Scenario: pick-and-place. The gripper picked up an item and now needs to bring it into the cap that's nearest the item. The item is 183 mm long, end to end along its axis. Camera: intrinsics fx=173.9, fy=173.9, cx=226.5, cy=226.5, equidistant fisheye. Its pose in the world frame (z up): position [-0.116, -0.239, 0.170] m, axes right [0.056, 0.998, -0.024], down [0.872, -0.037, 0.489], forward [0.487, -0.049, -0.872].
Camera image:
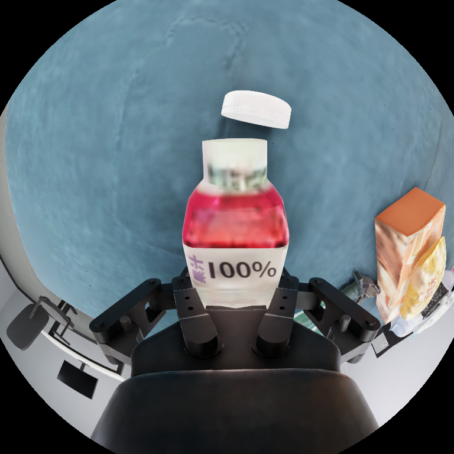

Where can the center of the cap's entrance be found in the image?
[254, 120]
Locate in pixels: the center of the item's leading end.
[234, 139]
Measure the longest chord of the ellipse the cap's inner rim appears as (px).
61 px
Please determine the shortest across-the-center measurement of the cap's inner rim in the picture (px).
7 px
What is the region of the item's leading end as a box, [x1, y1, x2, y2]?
[202, 137, 267, 141]
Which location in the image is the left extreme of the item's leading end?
[202, 140]
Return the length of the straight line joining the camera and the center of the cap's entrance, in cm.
10.7 cm
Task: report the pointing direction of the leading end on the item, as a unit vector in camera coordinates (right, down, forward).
[-0.02, -0.84, -0.54]
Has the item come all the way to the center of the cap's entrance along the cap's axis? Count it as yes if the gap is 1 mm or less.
no
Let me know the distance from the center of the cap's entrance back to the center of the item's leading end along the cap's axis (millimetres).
13.9 mm
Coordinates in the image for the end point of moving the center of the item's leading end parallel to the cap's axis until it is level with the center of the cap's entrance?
[239, 113]
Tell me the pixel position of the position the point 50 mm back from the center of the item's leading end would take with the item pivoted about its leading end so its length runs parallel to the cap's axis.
[218, 223]
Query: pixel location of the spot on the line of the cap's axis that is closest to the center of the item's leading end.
[249, 142]
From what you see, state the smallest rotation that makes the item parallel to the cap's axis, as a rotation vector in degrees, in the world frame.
[-1, -3, -12]
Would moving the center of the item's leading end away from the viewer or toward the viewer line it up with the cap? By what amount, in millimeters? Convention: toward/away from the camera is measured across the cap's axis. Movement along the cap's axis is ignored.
Unclear from this view: somewhere between 6.0 mm away and 26.0 mm away. A closer look or another angle would help.
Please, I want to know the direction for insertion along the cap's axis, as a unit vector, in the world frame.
[-0.97, 0.23, 0.00]
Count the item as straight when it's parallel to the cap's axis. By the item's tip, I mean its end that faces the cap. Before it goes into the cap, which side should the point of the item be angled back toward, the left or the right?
It should be angled back toward the right.
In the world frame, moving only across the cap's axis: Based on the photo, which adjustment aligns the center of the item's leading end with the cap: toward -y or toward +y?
+y
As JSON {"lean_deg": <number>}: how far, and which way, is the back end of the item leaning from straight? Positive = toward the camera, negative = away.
{"lean_deg": -4}
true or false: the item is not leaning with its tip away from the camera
true
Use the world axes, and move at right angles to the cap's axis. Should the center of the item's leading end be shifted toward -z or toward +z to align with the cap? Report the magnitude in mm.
Hard to tell from this view: probably between 24.0 mm -z and 8.0 mm -z. A closer look or another angle would help.
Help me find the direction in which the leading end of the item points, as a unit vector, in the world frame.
[-1.00, 0.03, 0.06]
